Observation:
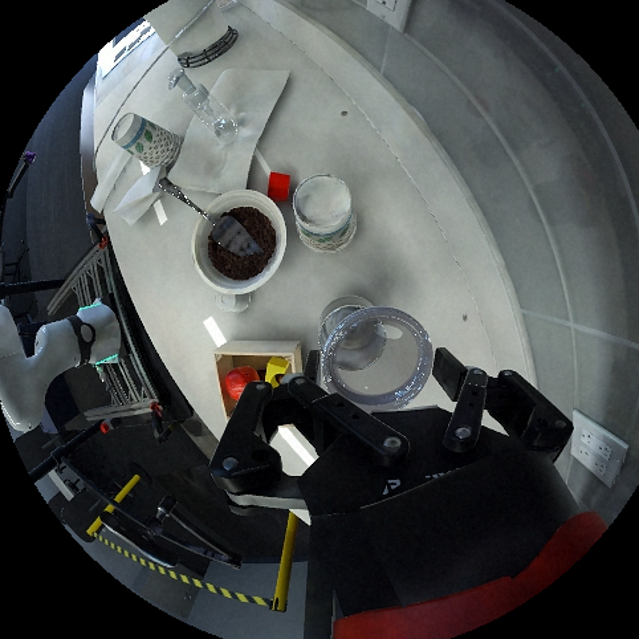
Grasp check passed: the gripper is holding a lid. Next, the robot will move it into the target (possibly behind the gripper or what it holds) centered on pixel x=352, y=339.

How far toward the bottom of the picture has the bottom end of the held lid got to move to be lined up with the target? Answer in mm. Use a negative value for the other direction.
+18.0
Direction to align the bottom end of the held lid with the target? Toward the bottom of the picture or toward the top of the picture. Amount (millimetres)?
18.0 mm down
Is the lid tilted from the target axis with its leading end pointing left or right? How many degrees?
1° left
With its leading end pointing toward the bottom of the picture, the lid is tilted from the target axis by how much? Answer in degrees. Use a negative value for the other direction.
-6
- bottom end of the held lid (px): [376, 355]
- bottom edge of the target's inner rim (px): [352, 370]
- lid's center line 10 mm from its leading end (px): [378, 361]
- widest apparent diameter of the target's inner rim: 65 px
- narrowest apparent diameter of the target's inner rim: 62 px
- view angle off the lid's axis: 28°
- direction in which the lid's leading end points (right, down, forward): [-0.02, -0.25, 0.97]
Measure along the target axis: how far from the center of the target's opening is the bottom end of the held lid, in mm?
Hard to tell at this size: roughly 86 to 115 mm. A closer look would help.
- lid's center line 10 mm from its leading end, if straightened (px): [378, 360]
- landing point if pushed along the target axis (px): [361, 324]
